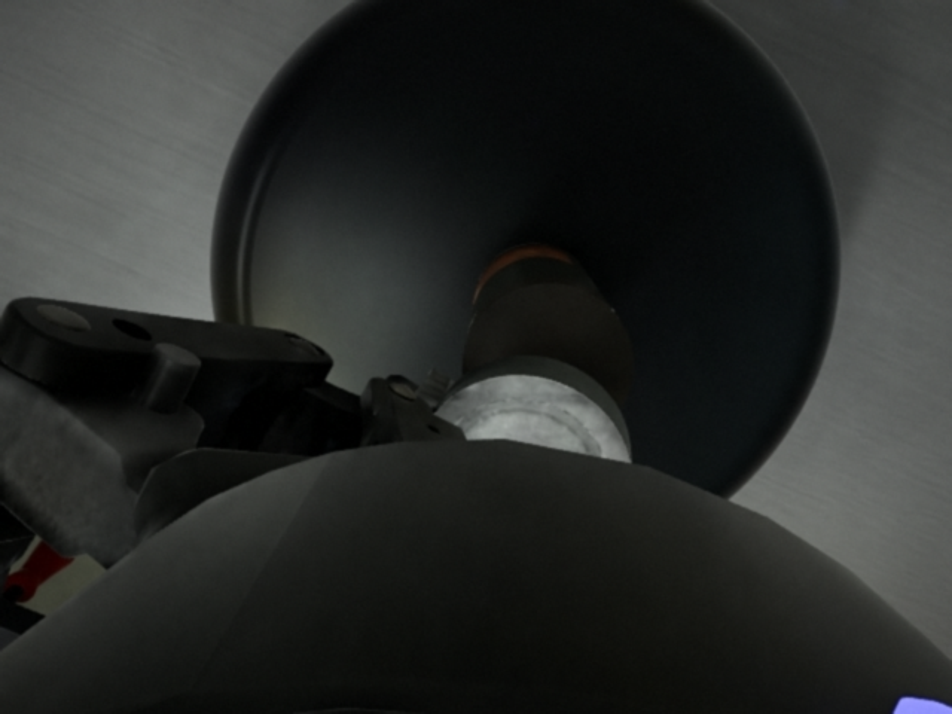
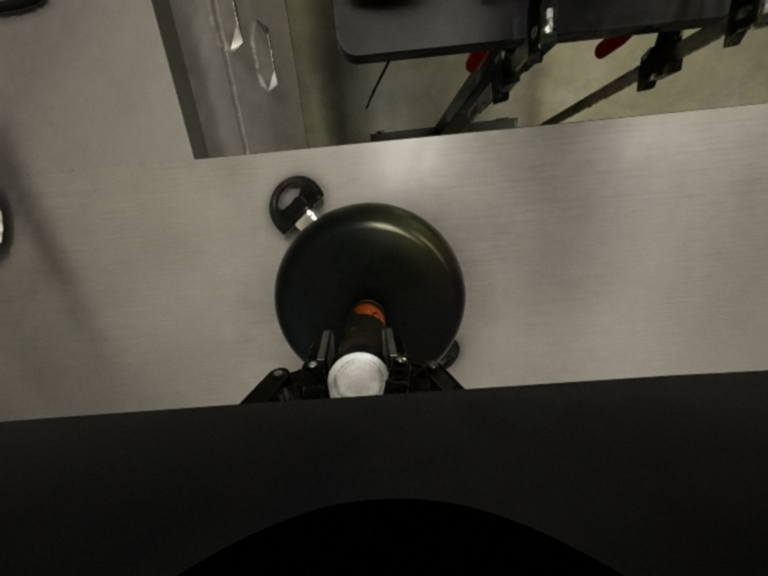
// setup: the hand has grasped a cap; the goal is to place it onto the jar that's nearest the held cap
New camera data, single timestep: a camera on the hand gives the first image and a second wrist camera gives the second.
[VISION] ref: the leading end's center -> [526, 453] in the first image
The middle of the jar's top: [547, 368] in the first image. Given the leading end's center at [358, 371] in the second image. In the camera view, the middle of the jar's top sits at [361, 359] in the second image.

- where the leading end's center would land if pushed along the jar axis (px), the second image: [361, 347]
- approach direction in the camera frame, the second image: [-0.02, -0.30, 0.95]

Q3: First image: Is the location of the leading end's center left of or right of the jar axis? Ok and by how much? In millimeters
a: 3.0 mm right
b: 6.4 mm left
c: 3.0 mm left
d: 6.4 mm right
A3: b

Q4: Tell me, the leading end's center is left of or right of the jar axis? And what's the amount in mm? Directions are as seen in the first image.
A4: left, 6.4 mm

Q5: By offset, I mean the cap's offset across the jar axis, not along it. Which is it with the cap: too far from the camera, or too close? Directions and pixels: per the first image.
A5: Too far from the camera, 8.1 mm.

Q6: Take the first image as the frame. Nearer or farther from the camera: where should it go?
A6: nearer
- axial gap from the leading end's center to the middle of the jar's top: 31.5 mm

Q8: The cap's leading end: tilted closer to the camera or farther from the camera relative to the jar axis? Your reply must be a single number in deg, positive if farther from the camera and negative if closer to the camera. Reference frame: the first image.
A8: -1
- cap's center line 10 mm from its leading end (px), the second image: [358, 379]
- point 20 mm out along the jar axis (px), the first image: [552, 393]
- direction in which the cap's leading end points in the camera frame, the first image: [0.15, -0.28, 0.95]
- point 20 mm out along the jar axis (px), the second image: [360, 373]
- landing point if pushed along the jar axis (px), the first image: [524, 404]

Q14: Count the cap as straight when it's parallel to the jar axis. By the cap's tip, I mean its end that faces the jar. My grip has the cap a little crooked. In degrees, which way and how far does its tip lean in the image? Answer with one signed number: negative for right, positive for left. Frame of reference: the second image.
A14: 4°

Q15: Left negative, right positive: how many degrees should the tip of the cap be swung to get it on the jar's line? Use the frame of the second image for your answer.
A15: 4°

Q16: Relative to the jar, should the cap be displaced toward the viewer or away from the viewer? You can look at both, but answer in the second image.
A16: Away from the viewer

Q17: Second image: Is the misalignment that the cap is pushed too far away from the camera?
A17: No
